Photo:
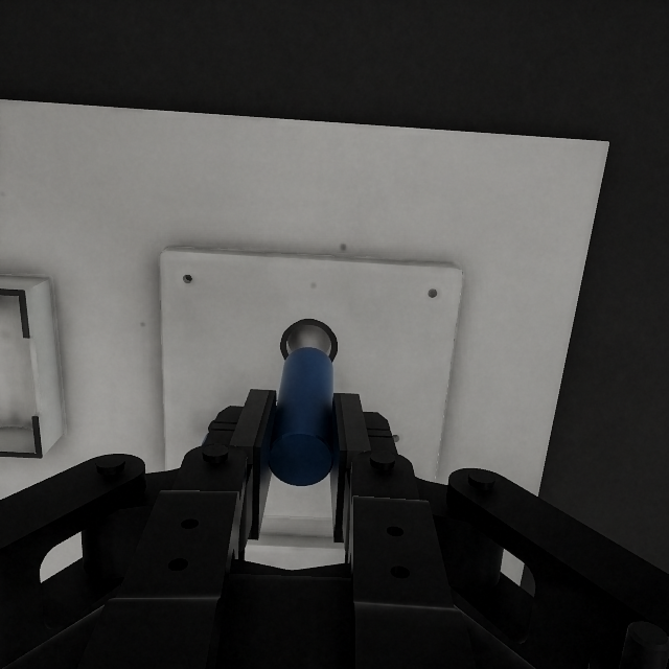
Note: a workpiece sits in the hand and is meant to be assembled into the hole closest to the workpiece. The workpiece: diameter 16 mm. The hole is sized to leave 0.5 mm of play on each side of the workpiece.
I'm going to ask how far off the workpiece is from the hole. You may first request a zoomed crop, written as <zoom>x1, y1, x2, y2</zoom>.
<zoom>190, 260, 410, 480</zoom>
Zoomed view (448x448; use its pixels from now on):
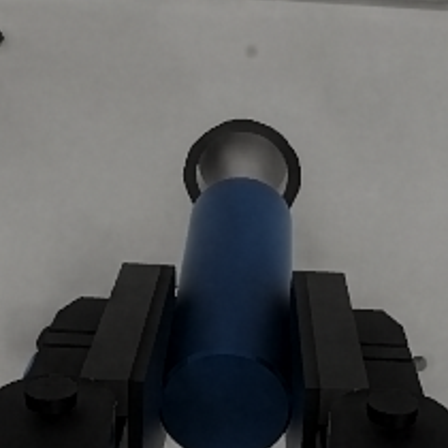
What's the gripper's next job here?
Tilt the workpiece's tail end 4° nearer to the camera, pivoting on its leading end. Move the workpiece 5 mm further from the camera. Then guide it straight in.
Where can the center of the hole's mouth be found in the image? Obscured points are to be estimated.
(242, 175)
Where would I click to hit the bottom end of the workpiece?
(241, 222)
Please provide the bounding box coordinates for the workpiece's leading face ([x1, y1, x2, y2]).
[190, 176, 292, 267]
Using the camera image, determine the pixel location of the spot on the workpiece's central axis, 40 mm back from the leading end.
(228, 363)
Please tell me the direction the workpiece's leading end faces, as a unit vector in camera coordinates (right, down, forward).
[0.00, -0.39, 0.92]
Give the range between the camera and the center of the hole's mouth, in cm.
22.2 cm
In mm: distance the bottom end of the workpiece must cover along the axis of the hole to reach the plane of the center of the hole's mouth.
36 mm
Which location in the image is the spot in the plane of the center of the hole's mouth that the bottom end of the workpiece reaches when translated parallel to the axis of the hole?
(245, 149)
